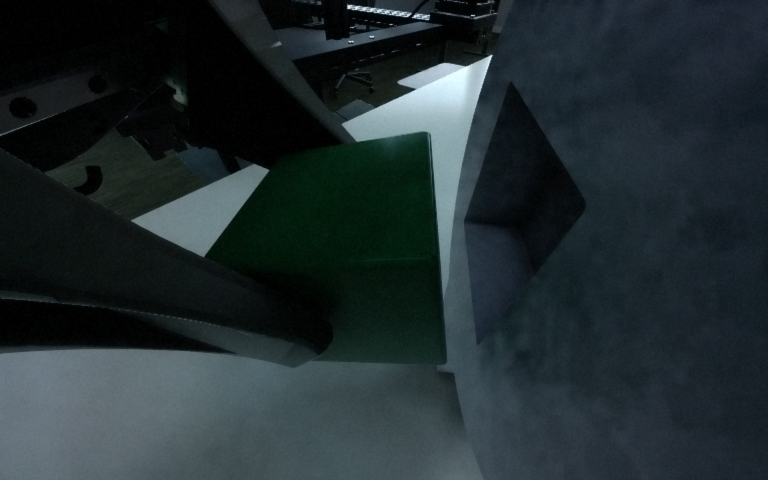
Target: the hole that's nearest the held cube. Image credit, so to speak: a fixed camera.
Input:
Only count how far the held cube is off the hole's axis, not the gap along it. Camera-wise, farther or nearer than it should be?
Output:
Farther
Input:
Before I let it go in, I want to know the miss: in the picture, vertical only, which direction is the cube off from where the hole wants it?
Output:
Down
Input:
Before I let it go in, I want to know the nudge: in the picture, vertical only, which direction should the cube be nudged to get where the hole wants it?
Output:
Up
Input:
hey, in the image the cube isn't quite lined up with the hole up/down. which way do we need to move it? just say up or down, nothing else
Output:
up
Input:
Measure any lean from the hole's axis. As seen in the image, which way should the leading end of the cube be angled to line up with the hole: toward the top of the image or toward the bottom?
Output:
bottom
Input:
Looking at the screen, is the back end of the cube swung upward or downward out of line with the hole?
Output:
downward
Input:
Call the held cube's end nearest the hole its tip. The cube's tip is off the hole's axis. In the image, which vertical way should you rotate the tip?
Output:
Down
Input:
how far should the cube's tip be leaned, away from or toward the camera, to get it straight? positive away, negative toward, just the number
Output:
+7°
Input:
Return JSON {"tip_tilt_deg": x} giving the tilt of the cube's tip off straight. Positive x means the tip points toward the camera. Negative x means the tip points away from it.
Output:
{"tip_tilt_deg": 7}
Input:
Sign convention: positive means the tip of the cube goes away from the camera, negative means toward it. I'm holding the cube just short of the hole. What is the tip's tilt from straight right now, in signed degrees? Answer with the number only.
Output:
-7
